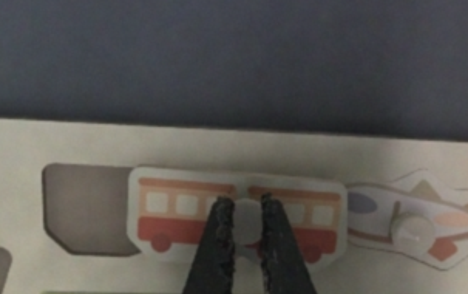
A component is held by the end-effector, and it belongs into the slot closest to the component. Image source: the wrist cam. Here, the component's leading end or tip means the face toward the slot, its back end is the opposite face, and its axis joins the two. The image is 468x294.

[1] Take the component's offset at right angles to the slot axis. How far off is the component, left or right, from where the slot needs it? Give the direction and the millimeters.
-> 24.5 mm right

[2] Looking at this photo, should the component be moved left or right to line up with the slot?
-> It should be moved left.

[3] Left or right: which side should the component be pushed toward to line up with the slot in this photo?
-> left
